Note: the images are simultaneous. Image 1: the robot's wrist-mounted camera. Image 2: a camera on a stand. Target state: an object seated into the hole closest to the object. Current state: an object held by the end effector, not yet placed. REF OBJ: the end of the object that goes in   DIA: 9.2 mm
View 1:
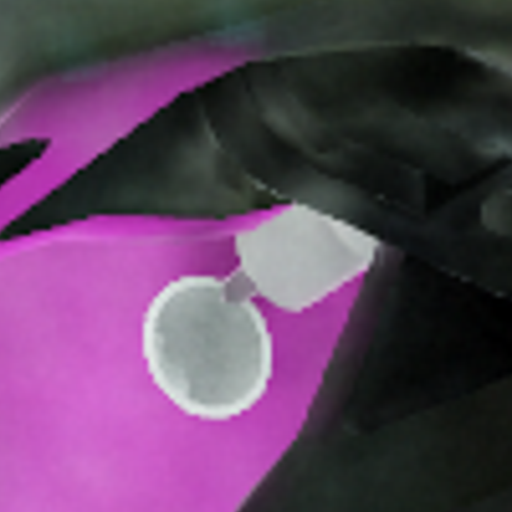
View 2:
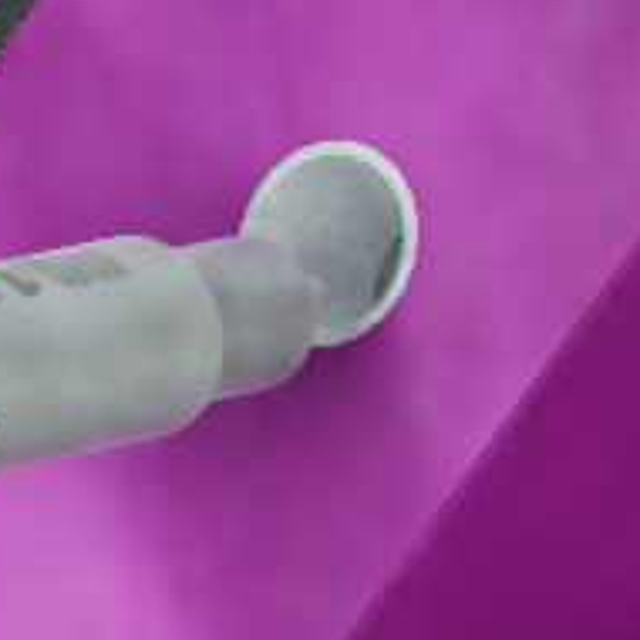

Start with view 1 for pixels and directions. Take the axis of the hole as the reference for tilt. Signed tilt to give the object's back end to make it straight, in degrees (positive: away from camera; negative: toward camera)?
-17°

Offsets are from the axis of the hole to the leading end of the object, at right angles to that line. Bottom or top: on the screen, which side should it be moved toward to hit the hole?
bottom

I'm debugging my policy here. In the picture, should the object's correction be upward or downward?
Downward

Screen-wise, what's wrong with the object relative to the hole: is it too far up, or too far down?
It's too far up on the screen.

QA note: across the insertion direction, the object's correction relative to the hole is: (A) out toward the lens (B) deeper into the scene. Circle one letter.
A

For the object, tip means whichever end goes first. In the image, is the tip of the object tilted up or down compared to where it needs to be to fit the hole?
down

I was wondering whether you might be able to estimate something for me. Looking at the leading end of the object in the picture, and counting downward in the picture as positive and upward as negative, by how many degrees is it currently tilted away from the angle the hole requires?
+6°

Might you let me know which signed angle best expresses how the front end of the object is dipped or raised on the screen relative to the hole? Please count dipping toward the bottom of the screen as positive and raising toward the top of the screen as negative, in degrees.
+6°
